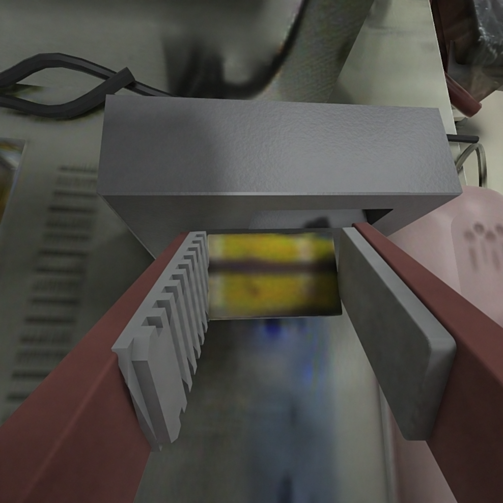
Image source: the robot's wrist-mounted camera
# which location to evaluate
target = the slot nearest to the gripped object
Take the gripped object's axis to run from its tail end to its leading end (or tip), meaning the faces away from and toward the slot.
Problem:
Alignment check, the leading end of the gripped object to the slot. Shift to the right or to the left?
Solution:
right
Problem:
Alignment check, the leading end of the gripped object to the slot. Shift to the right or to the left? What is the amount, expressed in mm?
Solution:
14 mm right
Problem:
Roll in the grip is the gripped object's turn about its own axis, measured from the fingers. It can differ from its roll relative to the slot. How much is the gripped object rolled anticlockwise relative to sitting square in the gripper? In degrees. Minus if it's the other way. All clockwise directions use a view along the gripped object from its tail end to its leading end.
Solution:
-11.0
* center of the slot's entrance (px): (317, 219)
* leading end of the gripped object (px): (268, 238)
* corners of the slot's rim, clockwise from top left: (253, 209), (394, 208), (368, 227), (248, 229)
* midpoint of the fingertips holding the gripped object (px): (273, 262)
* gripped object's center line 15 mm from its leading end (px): (272, 290)
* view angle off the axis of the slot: 69.1°
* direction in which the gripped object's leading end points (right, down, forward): [-0.06, -0.96, 0.26]
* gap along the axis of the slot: 4 mm
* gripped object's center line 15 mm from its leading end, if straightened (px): (272, 290)
